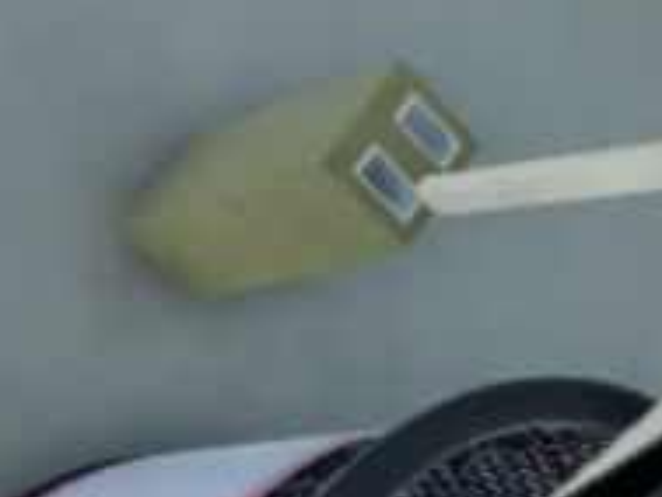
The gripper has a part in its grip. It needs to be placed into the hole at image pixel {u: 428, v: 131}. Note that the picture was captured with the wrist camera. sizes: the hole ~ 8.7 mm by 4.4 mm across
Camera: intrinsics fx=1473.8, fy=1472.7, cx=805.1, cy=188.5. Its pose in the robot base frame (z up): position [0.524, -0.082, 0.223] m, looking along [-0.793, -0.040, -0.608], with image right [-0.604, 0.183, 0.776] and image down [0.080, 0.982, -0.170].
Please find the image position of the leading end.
(424, 197)
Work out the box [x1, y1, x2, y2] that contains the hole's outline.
[400, 99, 455, 163]
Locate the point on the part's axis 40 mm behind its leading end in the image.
(614, 172)
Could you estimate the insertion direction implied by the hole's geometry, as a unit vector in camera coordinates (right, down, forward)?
[-0.78, 0.17, 0.61]
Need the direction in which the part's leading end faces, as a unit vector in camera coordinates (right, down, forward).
[-0.72, 0.08, 0.68]
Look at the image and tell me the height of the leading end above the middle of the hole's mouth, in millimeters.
8.6 mm
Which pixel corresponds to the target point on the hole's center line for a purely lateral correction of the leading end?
(466, 119)
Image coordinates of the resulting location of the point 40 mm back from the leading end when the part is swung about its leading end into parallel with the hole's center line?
(635, 140)
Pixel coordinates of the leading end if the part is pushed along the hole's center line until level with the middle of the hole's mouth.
(386, 207)
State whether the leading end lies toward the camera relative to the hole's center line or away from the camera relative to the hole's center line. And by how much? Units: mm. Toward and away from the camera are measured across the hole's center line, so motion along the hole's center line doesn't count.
toward, 10.9 mm
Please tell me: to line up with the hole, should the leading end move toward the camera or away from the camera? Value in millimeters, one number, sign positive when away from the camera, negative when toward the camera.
10.9
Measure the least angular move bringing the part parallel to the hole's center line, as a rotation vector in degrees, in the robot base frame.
[5, -6, 0]
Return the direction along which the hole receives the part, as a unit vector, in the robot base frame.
[0.00, 0.00, -1.00]
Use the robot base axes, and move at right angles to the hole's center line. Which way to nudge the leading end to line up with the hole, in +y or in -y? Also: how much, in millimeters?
-y, 10.2 mm
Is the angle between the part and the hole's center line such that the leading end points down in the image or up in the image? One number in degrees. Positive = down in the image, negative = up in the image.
-4
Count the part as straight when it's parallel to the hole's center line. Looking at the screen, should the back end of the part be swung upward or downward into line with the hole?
upward
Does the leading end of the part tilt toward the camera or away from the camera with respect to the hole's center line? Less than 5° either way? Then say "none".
away
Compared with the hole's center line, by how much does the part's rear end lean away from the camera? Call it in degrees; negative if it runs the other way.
-6
